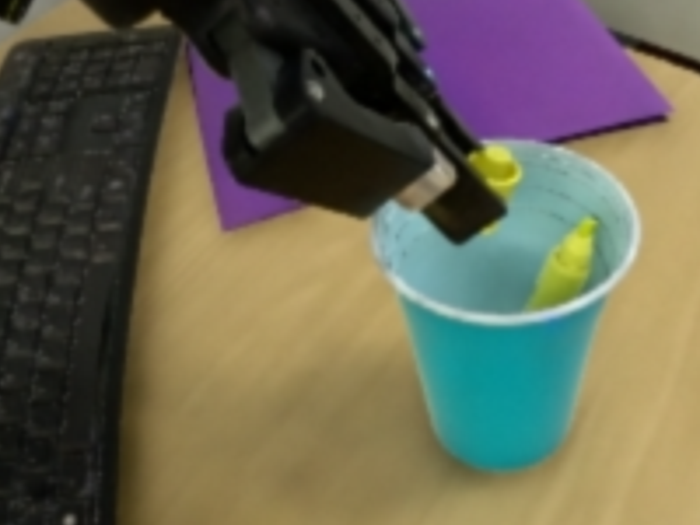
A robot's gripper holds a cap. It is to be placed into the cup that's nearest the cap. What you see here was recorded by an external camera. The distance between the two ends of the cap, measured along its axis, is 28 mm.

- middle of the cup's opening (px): x=505, y=218
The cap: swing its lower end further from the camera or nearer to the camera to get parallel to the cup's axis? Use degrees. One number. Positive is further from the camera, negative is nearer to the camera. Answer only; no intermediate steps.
4.7
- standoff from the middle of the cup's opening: 7.4 mm
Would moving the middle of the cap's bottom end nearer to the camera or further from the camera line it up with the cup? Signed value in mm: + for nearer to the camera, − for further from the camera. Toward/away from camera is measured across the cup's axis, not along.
-9.1
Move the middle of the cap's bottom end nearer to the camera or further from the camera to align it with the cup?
further
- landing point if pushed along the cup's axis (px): x=478, y=235
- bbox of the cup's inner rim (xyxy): [377, 141, 632, 313]
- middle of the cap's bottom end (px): x=478, y=219
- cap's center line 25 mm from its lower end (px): x=496, y=159
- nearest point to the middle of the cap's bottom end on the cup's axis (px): x=505, y=202
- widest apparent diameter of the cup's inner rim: 255 px
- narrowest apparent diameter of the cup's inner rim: 171 px
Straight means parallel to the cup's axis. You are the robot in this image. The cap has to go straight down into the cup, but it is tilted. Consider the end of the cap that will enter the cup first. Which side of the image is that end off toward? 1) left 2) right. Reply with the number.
1
